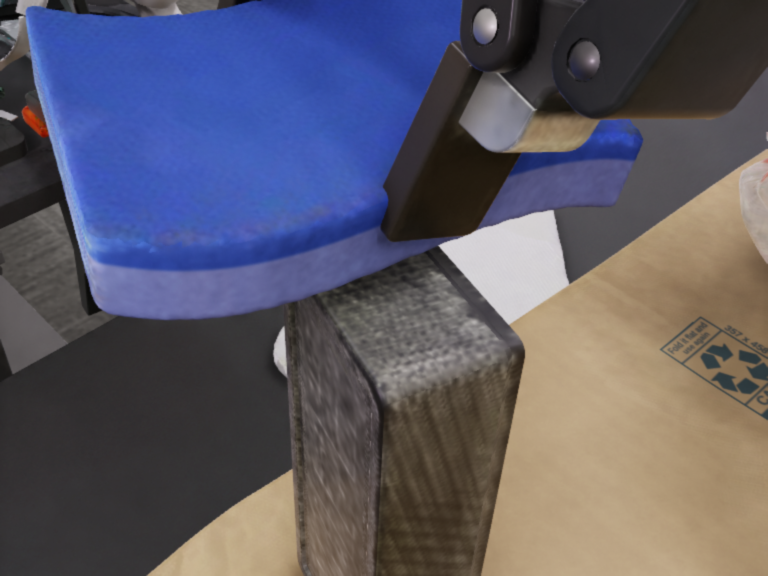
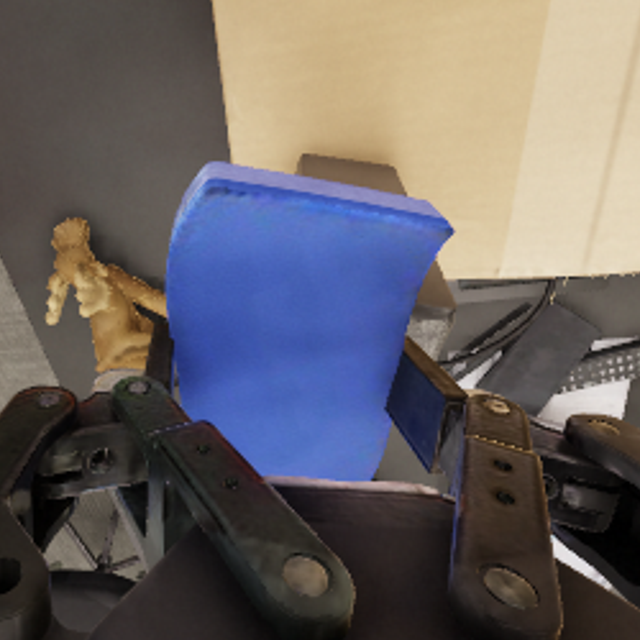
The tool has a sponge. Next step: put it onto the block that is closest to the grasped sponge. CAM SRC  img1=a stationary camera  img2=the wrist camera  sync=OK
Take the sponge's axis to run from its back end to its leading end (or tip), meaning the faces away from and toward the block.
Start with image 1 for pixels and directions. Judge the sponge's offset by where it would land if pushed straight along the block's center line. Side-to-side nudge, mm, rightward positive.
13 mm

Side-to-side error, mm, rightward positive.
-13 mm

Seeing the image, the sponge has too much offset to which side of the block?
The left

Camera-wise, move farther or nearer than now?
Nearer

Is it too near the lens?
No

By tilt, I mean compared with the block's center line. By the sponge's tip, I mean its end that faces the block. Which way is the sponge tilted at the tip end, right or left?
Left

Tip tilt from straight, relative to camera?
4.8° away from the camera.

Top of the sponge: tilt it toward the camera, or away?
Away

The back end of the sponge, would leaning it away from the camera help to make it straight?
Yes
